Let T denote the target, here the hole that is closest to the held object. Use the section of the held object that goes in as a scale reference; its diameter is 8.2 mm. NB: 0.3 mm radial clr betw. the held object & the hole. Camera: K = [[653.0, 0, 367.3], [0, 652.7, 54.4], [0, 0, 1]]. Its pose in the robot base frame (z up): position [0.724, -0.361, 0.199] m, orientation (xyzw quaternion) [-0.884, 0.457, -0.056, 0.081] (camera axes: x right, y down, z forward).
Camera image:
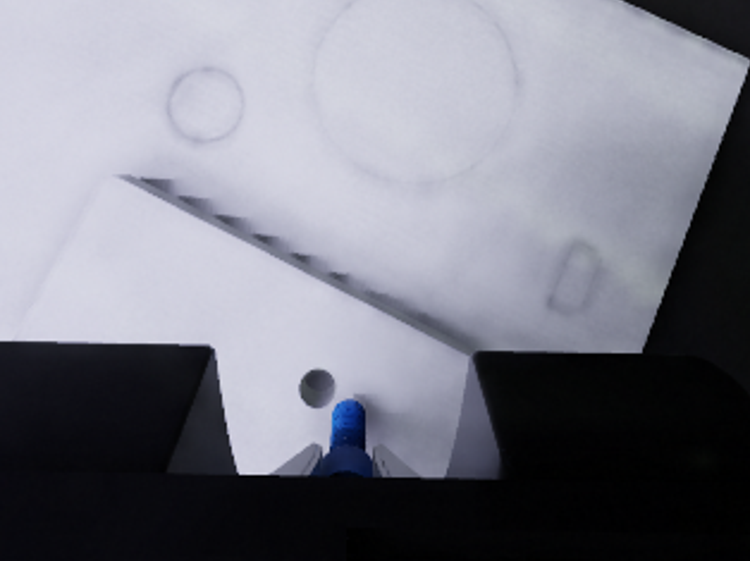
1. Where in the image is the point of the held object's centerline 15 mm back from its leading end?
(347, 455)
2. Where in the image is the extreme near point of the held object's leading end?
(350, 397)
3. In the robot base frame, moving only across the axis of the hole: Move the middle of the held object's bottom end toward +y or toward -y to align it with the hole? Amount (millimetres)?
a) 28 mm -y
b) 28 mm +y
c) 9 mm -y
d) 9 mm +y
d
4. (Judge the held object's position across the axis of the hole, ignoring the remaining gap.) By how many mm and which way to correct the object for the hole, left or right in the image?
8 mm left
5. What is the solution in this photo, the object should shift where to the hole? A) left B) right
A
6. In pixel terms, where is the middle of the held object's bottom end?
(348, 413)
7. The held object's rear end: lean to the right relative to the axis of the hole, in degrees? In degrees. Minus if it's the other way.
0
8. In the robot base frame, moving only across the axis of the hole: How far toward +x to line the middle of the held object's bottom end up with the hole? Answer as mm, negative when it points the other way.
-1
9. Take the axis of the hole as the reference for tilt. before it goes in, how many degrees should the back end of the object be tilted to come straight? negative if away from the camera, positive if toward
+16°
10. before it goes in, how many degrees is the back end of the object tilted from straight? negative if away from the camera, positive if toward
-16°
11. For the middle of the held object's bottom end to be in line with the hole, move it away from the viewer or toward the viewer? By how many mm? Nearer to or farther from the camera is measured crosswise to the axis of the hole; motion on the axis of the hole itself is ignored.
4 mm toward
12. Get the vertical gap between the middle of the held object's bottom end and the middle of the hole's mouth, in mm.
4
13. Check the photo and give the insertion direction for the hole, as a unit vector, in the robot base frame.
[0.00, 0.00, -1.00]
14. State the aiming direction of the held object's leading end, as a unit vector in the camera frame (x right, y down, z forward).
[0.00, -0.07, 1.00]
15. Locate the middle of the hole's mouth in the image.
(317, 388)
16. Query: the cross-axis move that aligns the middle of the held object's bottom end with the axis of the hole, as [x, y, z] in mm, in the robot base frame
[-0.8, 9.1, 0.0]
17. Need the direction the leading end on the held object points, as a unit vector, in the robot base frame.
[0.23, 0.13, -0.96]
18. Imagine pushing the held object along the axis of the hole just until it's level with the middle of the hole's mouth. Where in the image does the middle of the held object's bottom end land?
(348, 408)
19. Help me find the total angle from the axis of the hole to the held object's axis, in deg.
16
